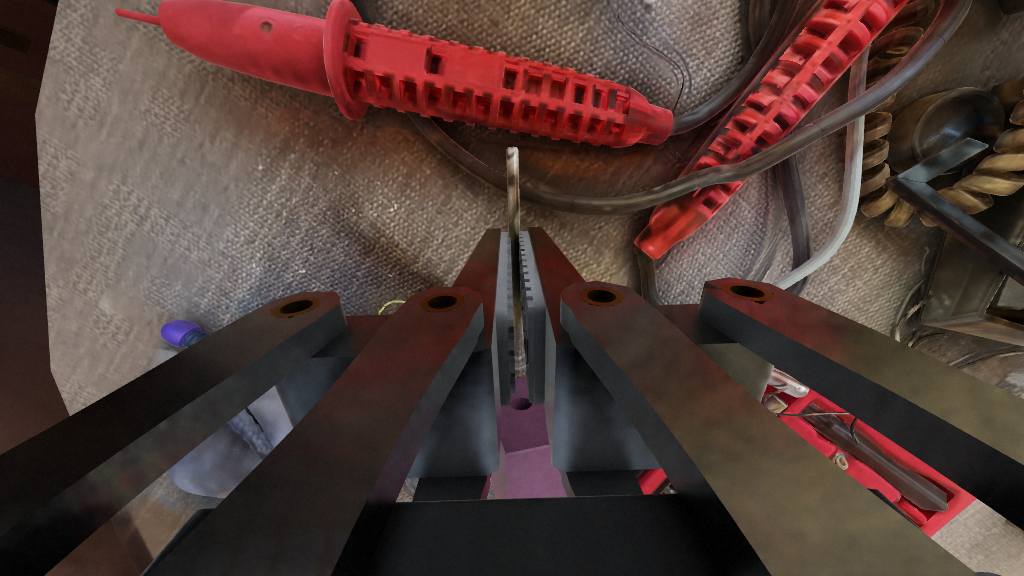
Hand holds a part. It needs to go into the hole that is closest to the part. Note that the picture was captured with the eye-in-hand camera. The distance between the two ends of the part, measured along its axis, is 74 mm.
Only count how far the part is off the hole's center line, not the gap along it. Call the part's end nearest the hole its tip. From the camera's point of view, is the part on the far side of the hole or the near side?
The near side
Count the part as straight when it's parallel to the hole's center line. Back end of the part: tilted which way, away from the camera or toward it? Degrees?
Toward the camera, 2°
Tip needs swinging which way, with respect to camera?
Toward the camera.
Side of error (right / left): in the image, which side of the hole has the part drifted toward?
Left
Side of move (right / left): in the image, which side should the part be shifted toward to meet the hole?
Right
